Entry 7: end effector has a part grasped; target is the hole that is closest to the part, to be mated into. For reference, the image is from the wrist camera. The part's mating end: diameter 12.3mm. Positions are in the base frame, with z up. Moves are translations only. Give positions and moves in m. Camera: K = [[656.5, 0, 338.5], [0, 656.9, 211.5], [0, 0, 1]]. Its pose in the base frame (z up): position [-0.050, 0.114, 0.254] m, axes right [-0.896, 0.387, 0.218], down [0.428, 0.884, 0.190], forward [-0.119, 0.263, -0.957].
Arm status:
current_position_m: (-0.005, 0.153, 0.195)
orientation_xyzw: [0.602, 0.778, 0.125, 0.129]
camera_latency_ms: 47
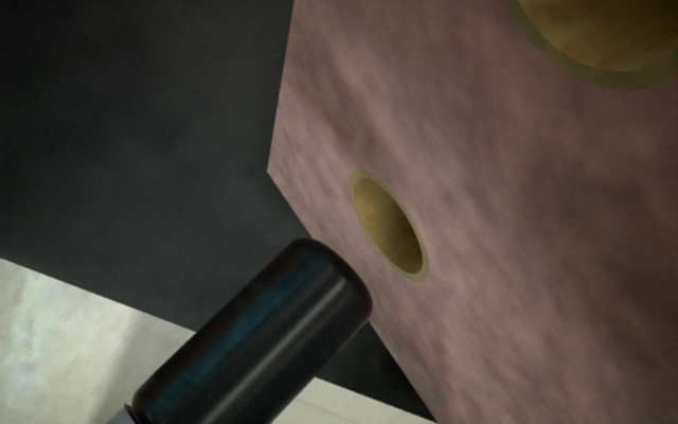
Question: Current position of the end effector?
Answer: (-0.005, 0.153, 0.195)
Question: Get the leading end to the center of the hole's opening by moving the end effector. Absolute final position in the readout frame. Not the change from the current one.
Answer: (-0.014, 0.155, 0.183)
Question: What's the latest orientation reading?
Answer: [0.602, 0.778, 0.125, 0.129]
